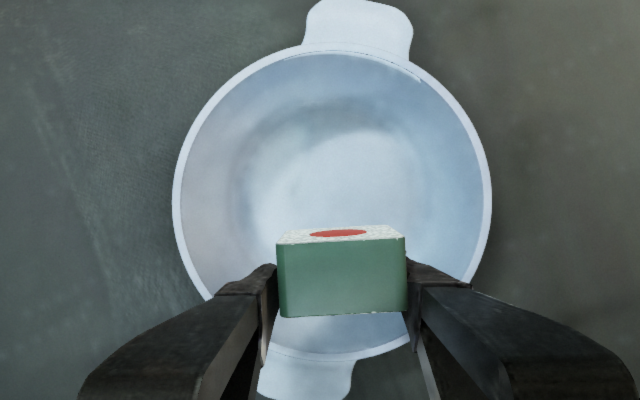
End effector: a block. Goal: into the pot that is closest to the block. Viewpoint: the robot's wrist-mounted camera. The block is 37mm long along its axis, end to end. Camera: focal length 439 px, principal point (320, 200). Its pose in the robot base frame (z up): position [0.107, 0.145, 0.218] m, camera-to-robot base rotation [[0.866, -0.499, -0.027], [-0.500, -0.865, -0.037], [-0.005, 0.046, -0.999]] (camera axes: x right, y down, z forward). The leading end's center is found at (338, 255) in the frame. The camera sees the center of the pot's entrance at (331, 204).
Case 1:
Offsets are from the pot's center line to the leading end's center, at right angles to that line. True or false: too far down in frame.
True
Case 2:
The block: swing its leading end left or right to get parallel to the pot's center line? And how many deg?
0.3° left
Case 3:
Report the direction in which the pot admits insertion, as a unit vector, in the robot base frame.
[0.00, 0.00, -1.00]
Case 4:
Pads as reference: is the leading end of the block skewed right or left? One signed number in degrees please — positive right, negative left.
1.2
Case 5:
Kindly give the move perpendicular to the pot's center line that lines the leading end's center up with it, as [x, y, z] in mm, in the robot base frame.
[7.1, 17.2, 0.0]
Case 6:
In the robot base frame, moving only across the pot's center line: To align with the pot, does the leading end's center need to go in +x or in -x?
+x
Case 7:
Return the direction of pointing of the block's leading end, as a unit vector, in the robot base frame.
[0.00, -0.01, -1.00]
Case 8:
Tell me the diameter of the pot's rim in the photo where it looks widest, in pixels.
305
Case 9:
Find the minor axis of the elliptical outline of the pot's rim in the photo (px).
300
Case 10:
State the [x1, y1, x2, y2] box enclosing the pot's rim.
[180, 51, 482, 353]
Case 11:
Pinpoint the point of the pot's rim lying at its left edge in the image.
(179, 204)
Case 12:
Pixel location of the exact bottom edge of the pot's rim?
(330, 353)
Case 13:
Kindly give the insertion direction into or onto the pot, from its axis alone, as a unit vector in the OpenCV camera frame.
[0.01, -0.05, 1.00]
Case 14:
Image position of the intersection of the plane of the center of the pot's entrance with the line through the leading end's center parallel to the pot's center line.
(337, 252)
